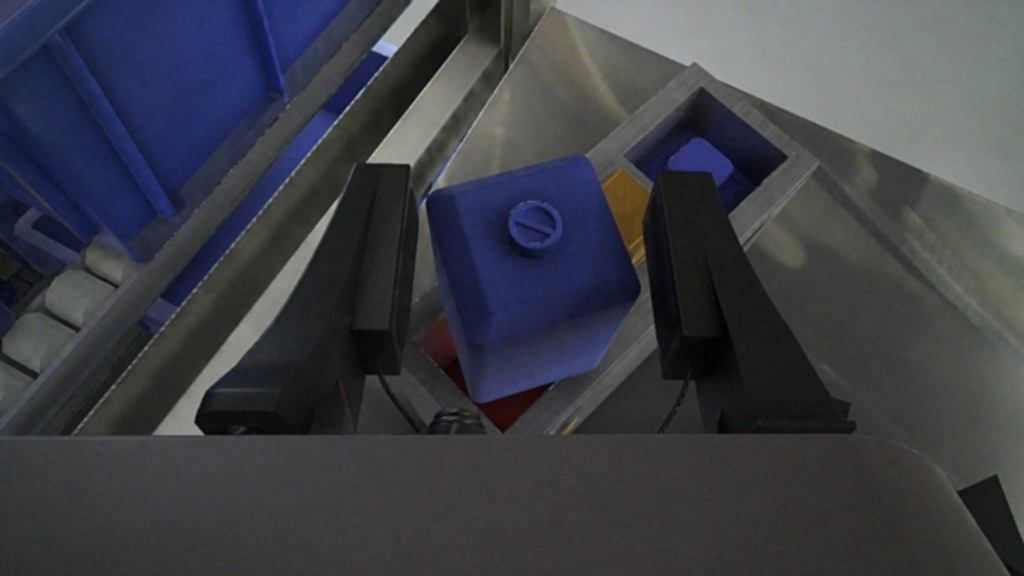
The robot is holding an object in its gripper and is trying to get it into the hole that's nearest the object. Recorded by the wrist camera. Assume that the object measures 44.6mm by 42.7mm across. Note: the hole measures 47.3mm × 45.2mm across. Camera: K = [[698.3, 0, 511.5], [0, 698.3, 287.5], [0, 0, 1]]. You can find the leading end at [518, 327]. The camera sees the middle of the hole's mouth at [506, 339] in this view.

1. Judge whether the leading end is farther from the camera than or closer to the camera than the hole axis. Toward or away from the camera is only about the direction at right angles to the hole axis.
farther

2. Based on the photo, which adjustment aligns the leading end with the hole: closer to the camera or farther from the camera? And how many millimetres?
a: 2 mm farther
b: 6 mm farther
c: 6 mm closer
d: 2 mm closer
d

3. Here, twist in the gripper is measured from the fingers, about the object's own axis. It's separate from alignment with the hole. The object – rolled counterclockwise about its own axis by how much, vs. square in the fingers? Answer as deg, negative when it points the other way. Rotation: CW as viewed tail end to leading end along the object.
18.1

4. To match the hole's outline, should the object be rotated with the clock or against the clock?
against

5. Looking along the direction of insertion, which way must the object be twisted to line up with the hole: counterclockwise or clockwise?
counterclockwise
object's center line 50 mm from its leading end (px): [527, 270]
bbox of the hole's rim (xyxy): [412, 253, 599, 434]
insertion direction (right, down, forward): [-0.03, 0.35, 0.94]
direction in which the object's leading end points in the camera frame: [-0.04, 0.36, 0.93]
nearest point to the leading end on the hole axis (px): [506, 331]
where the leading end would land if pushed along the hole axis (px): [517, 335]
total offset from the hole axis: 4 mm
